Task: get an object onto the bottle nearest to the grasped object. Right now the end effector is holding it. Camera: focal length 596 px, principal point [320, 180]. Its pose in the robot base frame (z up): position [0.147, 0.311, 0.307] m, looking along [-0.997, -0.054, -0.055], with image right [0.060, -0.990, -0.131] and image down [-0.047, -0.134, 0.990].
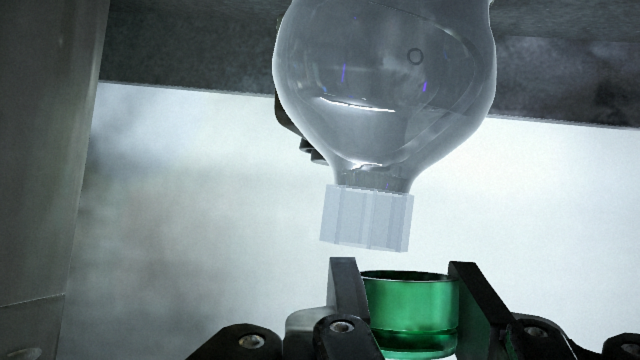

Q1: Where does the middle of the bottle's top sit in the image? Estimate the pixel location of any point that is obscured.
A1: [363, 246]
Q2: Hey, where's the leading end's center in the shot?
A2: [403, 275]
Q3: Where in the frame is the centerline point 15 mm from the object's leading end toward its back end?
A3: [402, 329]
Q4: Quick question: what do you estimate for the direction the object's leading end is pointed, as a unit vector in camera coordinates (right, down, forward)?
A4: [0.03, -1.00, 0.06]
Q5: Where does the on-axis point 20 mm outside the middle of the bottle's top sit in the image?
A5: [354, 317]
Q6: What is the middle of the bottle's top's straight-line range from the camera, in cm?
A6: 17.1 cm
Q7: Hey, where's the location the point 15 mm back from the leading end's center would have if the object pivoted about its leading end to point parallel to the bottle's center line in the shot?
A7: [397, 329]
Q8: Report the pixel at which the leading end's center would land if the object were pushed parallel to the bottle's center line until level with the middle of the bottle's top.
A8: [406, 252]
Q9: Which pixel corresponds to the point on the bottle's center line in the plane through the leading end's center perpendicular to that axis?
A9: [360, 268]
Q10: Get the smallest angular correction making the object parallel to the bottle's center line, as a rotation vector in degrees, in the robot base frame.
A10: [-6, -1, 0]
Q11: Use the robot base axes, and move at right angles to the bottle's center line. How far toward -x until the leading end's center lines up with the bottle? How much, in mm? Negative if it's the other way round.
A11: +4.2
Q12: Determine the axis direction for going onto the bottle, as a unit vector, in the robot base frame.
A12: [0.00, 0.00, -1.00]
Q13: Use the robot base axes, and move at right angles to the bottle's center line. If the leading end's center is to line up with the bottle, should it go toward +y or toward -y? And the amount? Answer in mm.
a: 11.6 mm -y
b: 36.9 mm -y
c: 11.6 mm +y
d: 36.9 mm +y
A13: c
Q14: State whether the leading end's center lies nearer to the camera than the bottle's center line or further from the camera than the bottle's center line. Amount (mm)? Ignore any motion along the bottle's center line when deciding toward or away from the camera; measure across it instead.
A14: Unclear from this view: somewhere between 20.0 mm nearer and 0.0 mm. A closer look or another angle would help.
